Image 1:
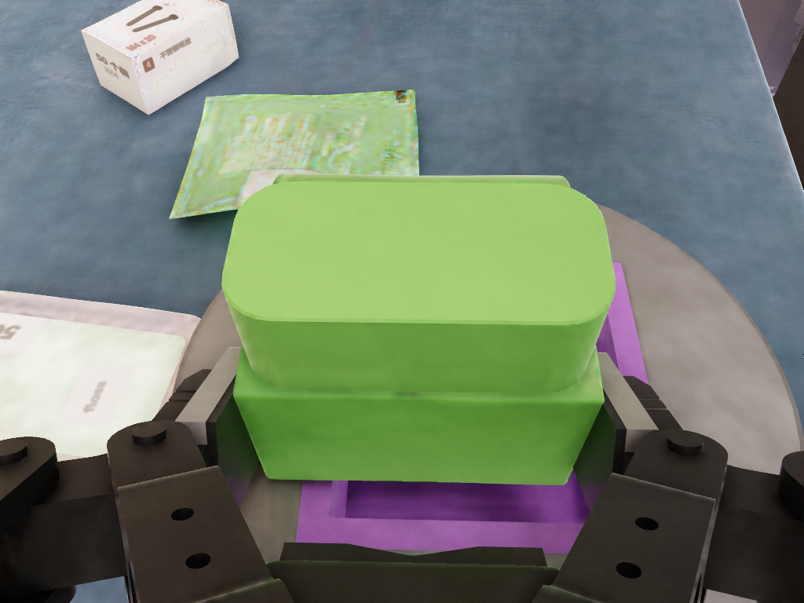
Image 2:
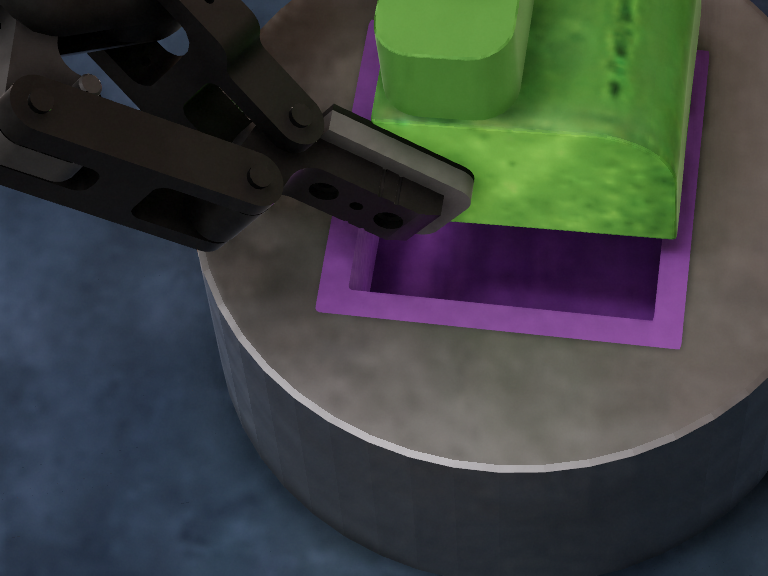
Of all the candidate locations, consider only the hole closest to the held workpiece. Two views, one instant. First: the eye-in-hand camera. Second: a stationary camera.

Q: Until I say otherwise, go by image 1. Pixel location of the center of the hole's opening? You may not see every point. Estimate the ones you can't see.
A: (481, 385)

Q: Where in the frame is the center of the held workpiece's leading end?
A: (418, 354)

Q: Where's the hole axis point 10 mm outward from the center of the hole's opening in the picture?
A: (484, 361)

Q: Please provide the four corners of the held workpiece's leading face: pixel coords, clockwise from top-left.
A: (300, 249), (541, 252), (566, 485), (266, 479)

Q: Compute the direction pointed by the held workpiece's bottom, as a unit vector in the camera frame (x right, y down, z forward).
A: [0.02, 0.58, 0.81]

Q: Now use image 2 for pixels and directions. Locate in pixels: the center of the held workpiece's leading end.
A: (548, 111)

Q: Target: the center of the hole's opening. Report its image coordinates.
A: (517, 177)

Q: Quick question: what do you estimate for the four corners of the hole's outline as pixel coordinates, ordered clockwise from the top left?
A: (391, 43), (680, 70), (653, 321), (347, 289)

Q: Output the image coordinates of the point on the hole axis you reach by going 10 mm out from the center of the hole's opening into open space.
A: (517, 152)

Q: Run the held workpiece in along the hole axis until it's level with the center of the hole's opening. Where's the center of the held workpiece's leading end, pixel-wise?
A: (547, 124)

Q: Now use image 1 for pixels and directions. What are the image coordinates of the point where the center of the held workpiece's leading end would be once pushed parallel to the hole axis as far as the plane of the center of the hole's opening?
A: (417, 366)

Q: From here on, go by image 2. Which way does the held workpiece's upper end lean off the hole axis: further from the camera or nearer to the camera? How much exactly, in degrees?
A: further, 1 deg

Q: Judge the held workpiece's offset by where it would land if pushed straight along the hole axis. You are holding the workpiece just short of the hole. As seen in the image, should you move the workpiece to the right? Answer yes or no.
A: No

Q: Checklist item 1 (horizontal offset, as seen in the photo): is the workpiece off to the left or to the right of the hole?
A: Right

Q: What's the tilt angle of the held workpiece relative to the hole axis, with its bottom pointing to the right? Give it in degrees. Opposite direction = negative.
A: 3

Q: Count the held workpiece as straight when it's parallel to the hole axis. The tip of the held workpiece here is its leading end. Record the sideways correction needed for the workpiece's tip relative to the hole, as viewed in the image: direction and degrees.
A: Left, 3°

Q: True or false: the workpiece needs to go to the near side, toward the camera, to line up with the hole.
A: True
